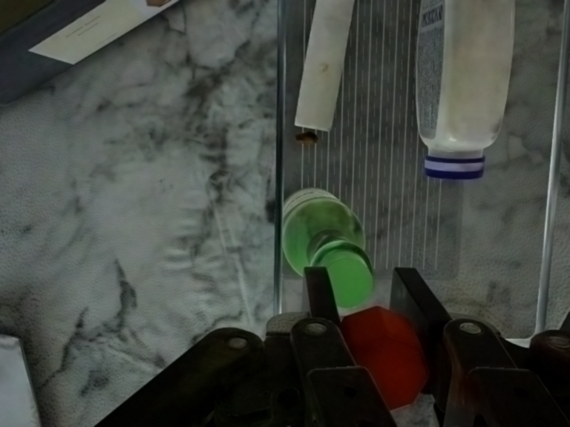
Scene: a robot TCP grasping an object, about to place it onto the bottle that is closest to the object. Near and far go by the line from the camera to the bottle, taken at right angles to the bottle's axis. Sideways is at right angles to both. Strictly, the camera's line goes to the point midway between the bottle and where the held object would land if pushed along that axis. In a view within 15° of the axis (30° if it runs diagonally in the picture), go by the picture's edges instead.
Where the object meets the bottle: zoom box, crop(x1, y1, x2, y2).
crop(270, 180, 490, 400)
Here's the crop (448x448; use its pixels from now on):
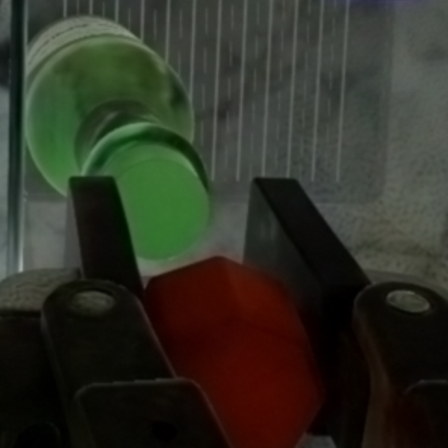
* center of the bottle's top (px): (157, 210)
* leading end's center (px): (211, 337)
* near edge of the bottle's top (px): (132, 165)
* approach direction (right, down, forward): [-0.04, -0.15, 0.99]
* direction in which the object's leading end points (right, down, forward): [-0.03, -0.33, 0.94]
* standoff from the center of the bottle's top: 78.4 mm
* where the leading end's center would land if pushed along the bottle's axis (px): (132, 186)
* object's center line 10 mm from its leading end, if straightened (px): (227, 369)
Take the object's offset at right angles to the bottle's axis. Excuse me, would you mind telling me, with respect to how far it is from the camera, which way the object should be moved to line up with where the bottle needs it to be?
Farther from the camera
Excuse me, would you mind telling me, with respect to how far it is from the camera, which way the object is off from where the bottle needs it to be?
Too near the camera
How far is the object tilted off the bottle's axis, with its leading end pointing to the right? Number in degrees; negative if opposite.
5
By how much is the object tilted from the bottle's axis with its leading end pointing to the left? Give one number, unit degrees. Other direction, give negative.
-5
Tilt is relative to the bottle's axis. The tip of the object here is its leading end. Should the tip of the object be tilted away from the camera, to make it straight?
Yes
